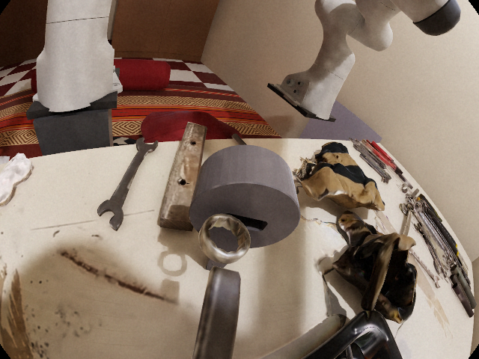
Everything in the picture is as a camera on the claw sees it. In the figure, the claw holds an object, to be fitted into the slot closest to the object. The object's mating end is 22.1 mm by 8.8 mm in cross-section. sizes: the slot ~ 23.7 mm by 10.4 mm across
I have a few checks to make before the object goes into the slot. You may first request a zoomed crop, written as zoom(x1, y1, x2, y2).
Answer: zoom(120, 119, 360, 359)
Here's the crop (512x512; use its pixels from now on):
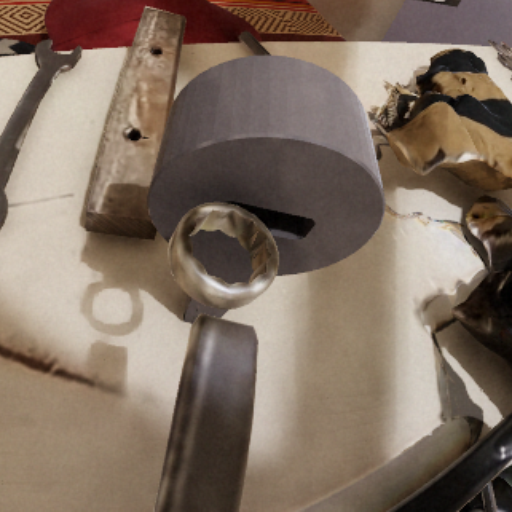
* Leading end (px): (231, 212)
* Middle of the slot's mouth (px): (265, 221)
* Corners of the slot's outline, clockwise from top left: (225, 199), (318, 220), (301, 241), (213, 222)
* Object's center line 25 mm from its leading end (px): (211, 317)
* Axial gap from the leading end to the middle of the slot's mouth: 5 mm
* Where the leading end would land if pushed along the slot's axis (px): (233, 193)
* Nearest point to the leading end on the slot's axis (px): (265, 239)
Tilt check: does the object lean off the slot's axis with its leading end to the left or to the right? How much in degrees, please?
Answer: 5 degrees right
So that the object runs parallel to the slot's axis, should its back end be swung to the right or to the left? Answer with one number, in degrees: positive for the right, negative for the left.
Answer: 5
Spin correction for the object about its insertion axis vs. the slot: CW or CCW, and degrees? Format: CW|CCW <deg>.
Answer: CCW 5
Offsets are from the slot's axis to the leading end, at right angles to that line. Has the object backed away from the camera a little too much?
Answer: No
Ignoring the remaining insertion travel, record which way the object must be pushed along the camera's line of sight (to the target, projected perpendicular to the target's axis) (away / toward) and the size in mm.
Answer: Away, 11 mm
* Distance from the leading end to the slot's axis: 13 mm
